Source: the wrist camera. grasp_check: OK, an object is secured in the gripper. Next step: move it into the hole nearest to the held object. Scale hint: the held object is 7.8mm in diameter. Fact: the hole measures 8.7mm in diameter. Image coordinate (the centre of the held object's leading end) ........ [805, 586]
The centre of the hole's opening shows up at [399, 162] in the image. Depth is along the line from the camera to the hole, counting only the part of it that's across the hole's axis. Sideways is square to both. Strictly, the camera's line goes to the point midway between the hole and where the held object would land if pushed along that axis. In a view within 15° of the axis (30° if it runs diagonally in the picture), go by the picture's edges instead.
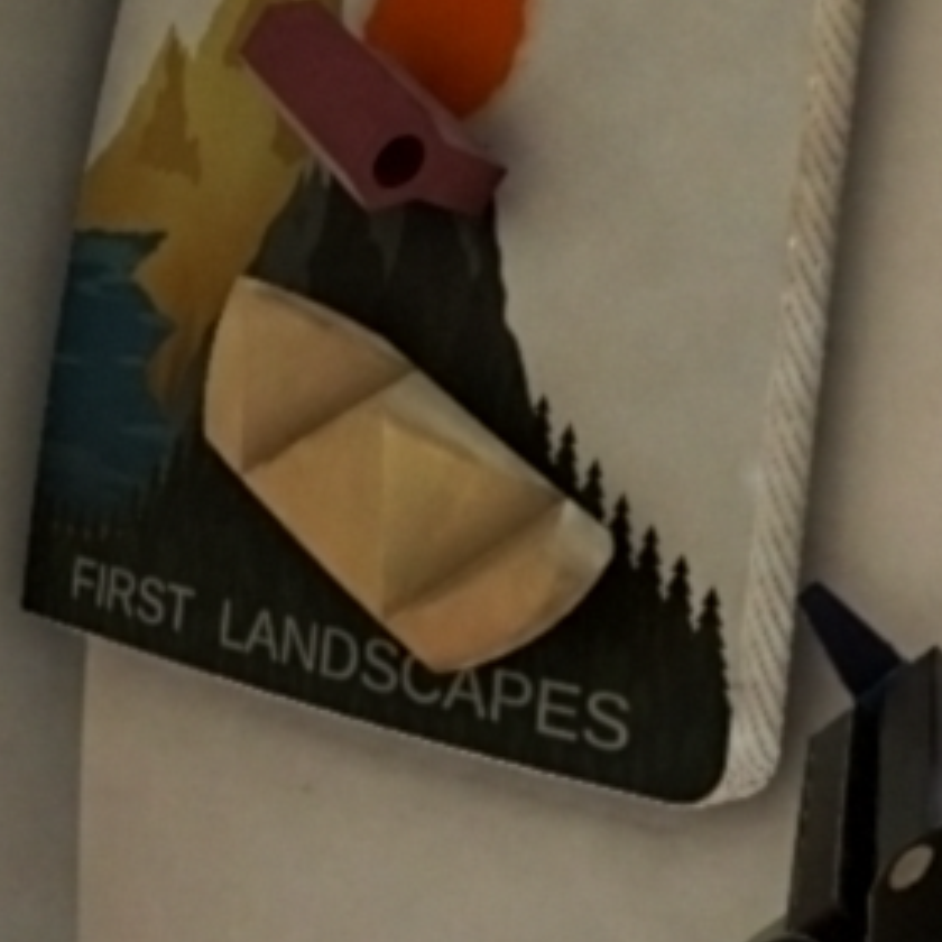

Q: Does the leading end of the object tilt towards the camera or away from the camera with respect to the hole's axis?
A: towards
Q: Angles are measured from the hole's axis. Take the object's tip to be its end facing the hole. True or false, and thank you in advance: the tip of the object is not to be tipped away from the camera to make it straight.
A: False
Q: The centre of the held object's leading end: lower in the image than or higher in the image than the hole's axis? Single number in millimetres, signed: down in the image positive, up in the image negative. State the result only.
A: +2.0
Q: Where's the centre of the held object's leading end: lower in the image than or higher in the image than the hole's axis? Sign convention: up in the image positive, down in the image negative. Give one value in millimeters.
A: -2.0
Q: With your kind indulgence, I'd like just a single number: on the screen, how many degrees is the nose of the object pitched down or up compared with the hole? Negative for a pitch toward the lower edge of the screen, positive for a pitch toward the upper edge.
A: +9°
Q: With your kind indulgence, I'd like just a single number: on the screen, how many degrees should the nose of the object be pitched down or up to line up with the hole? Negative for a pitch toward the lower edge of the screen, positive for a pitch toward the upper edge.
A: -9°
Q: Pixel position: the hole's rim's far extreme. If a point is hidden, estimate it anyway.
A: [413, 177]
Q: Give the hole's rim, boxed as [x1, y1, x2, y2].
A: [372, 135, 425, 188]
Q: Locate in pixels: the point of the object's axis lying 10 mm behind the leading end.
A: [861, 657]
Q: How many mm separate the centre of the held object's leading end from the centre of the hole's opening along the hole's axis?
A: 86.6 mm
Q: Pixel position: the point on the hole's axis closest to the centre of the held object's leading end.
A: [817, 573]
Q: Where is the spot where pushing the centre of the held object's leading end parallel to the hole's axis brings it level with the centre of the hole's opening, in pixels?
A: [388, 172]
